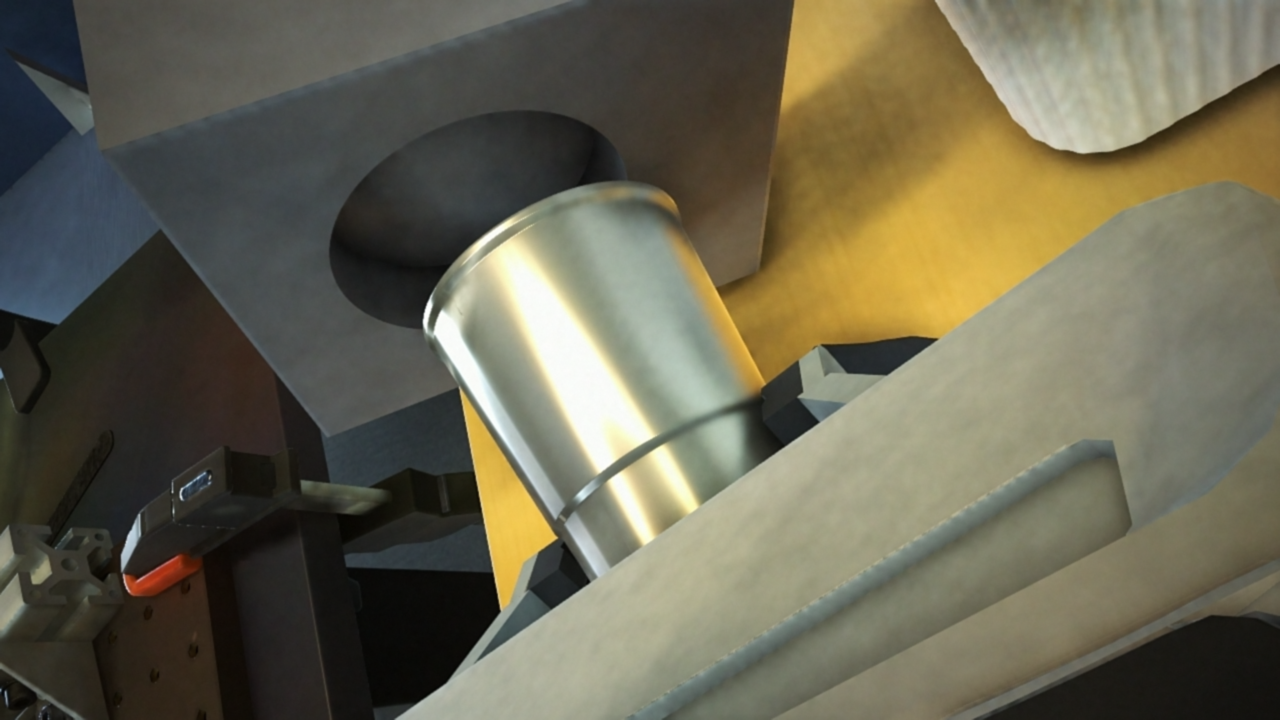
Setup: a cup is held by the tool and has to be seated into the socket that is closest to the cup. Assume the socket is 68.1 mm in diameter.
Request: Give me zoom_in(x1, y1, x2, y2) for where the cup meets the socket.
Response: zoom_in(280, 0, 900, 620)
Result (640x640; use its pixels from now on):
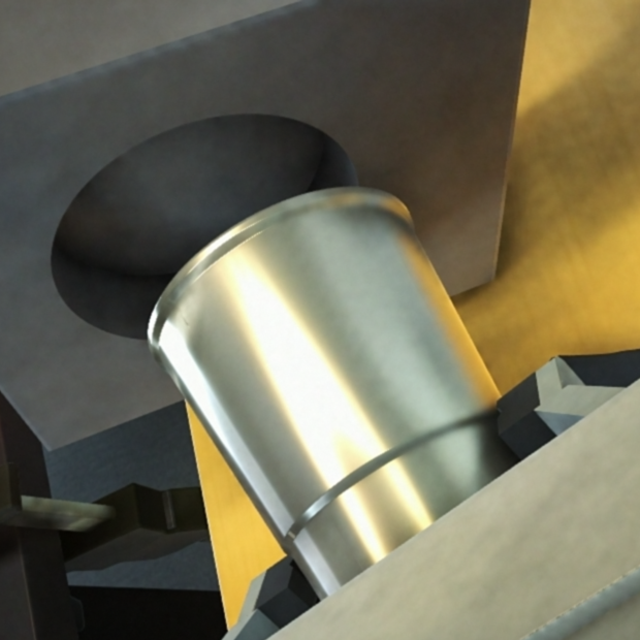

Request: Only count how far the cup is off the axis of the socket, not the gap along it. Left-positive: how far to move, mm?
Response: 9.6 mm

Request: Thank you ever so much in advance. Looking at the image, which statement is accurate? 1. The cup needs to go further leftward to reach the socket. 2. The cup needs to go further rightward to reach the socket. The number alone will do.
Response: 1

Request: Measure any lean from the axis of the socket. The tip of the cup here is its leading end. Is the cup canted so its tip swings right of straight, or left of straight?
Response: Left

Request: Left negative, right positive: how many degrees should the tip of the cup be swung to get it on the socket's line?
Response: 5°

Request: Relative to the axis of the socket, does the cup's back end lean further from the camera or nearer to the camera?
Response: Further

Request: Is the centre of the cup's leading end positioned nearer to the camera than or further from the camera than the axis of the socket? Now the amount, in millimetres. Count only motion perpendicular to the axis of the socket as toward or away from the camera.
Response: Further, 11.3 mm

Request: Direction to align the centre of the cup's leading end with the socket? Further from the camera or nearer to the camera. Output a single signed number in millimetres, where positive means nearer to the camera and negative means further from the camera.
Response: 11.3

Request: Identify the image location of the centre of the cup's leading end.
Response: (284,288)

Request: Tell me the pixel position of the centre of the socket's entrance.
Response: (213,240)

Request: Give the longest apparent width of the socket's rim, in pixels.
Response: 320 px

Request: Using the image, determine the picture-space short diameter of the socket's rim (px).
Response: 207 px

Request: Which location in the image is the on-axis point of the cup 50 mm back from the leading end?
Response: (394,477)

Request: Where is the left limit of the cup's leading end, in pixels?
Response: (154,357)

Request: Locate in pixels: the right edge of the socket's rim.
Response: (357,176)

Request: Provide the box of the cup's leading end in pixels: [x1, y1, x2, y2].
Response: [146, 184, 410, 375]

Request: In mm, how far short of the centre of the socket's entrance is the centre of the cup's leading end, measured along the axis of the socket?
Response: 11.1 mm

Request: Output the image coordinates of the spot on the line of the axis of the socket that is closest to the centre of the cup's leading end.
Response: (230,278)

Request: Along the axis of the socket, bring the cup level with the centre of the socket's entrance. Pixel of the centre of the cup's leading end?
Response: (266,251)

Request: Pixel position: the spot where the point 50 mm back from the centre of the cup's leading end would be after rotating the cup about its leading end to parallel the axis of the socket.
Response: (374,478)
